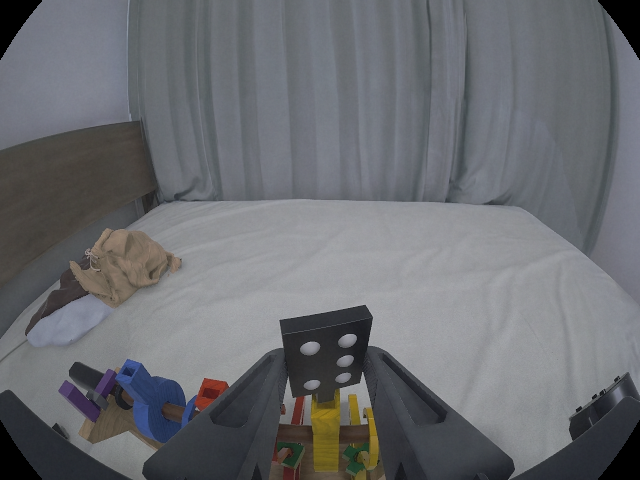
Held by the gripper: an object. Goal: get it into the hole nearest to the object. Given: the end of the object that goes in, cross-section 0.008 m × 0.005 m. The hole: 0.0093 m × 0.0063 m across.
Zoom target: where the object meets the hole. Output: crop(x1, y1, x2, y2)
crop(270, 350, 370, 450)
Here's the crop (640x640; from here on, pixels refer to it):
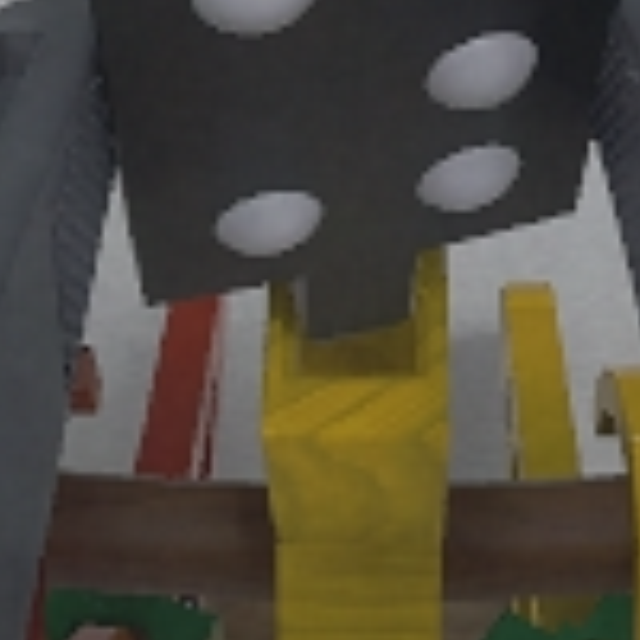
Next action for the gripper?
Twist the object 16° clockwise, as seen from its top. Then slide it straight in.
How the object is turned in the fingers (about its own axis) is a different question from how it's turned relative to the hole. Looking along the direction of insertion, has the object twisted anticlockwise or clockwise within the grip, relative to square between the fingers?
anticlockwise
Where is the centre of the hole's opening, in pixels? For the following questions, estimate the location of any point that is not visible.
[356, 335]
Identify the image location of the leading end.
[351, 320]
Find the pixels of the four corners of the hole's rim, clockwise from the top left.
[292, 297], [422, 297], [423, 374], [289, 373]
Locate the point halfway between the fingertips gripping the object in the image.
[357, 64]
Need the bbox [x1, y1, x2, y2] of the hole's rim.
[289, 297, 423, 374]
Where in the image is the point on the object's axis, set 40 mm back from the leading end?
[358, 8]
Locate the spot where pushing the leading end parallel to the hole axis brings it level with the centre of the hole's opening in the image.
[351, 338]
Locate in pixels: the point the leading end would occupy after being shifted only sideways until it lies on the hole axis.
[356, 317]
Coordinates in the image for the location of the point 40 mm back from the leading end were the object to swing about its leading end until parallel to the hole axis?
[338, 2]
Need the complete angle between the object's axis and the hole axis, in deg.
2°
